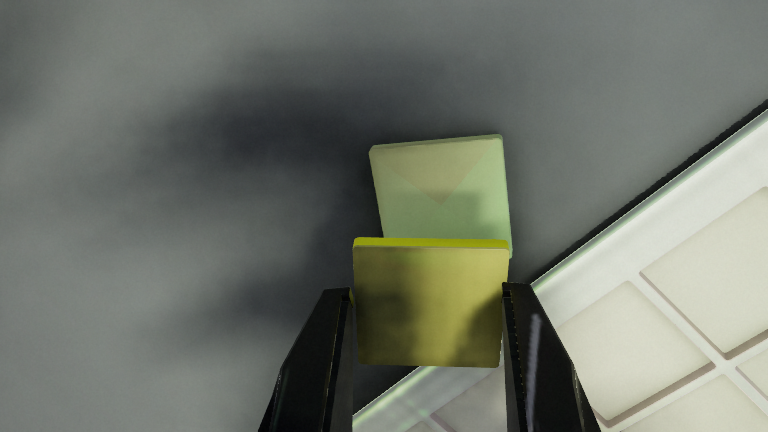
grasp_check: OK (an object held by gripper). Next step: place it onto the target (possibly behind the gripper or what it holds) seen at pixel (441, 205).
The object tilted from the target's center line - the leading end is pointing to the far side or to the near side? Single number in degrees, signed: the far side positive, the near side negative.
-2
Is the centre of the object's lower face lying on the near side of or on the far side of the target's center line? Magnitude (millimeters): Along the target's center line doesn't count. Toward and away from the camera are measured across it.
9 mm to the far side
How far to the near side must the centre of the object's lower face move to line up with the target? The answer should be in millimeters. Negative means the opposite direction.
+9
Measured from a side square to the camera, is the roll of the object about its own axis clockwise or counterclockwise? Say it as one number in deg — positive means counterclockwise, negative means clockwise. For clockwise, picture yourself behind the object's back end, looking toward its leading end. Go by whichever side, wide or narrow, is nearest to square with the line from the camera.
-1
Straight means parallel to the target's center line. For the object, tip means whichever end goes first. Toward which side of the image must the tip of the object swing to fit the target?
Right
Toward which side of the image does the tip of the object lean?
Left
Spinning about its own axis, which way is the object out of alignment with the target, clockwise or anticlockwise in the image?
It's out clockwise.
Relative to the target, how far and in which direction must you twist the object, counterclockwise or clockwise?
Twist it 9° counterclockwise.
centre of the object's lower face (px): (429, 299)
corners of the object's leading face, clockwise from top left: (353, 236), (508, 239), (497, 357), (359, 353)
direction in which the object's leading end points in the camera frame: [0.06, -0.50, 0.87]
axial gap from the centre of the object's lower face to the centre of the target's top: 21 mm
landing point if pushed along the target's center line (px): (442, 246)
